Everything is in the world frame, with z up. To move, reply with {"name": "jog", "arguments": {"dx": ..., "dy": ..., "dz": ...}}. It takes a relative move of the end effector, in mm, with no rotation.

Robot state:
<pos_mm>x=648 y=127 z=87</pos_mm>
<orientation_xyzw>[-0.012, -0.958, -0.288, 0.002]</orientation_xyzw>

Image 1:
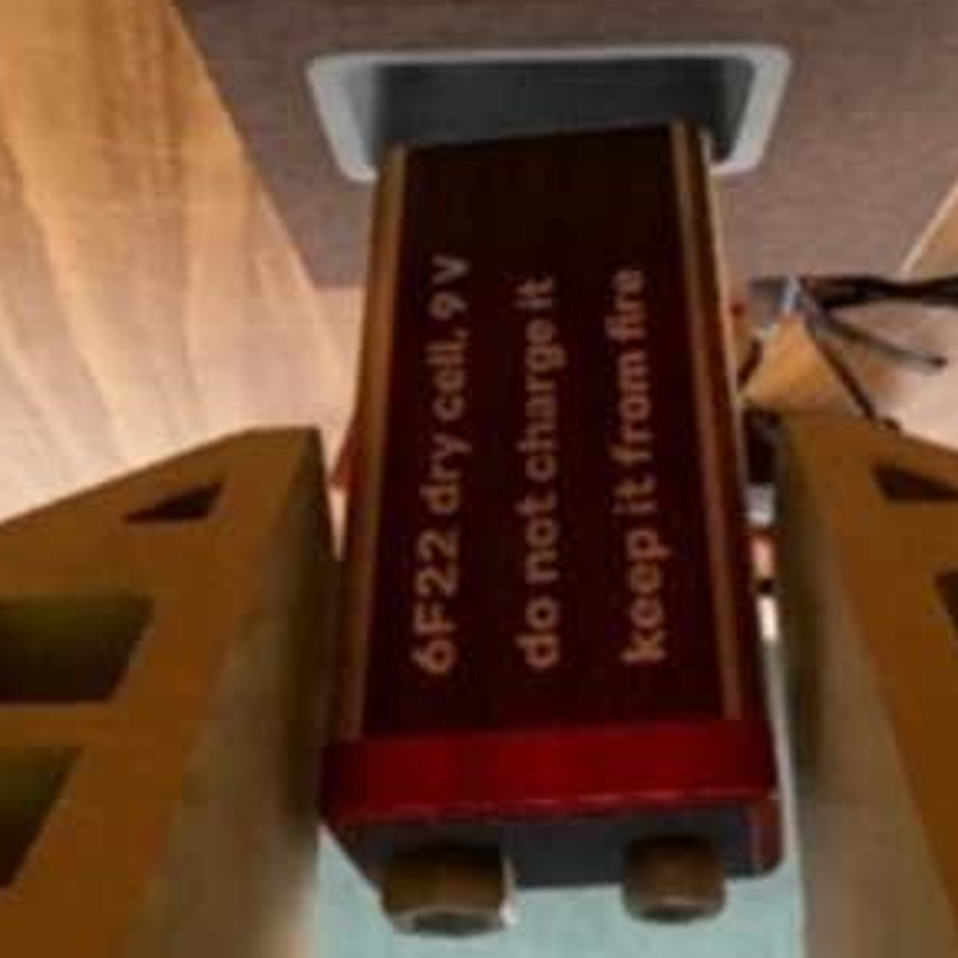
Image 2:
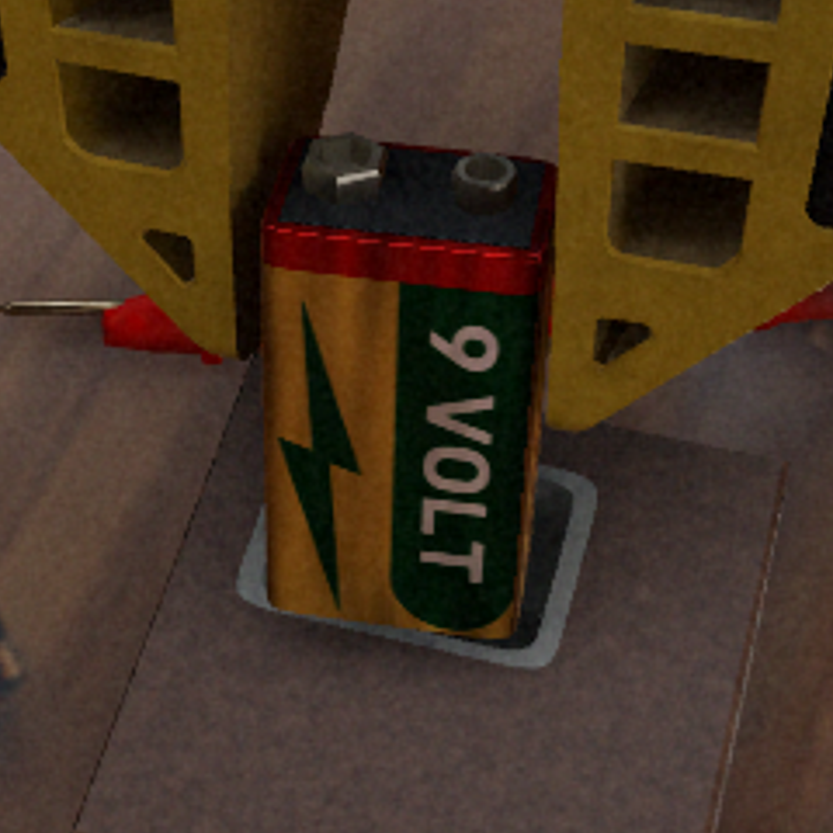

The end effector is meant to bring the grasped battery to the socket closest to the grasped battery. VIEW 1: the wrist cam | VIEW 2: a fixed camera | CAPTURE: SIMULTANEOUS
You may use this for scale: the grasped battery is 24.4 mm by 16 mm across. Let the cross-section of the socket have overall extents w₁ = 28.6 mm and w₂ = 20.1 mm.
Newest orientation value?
[-0.012, -0.958, -0.288, 0.002]

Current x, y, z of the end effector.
x=648 y=127 z=87
